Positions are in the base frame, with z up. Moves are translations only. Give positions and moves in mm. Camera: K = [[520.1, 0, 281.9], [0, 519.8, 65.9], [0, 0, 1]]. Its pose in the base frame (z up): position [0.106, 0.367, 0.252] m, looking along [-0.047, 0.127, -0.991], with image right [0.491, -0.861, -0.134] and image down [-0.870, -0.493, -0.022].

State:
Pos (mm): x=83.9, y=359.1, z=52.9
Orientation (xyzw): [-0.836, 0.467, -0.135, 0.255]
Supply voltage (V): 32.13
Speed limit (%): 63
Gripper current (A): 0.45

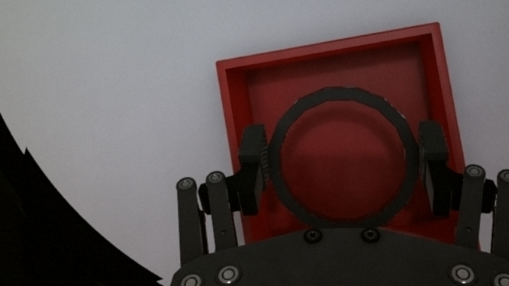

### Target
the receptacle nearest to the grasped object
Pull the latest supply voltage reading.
32.13 V
